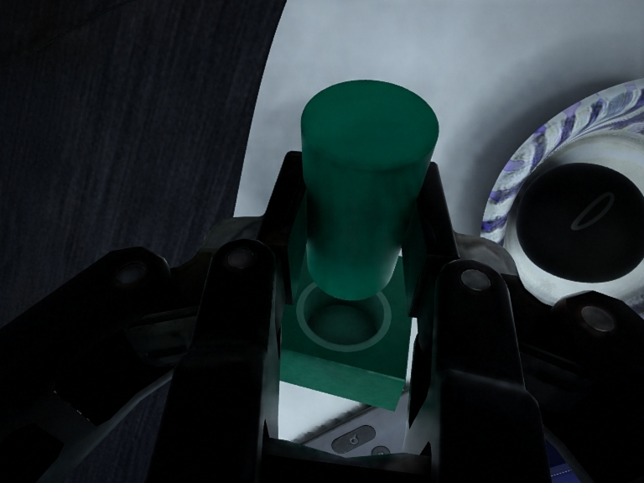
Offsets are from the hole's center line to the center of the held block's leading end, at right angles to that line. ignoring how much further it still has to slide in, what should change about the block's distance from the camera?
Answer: make it farther

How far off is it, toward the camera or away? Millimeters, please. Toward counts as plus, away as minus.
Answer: +3.5 mm

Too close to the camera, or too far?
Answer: Too close.

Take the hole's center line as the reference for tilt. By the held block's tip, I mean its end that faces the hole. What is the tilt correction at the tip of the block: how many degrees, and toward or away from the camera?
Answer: 14° toward the camera

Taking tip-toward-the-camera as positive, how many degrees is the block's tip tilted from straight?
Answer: -14 degrees

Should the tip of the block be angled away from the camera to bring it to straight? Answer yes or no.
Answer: no
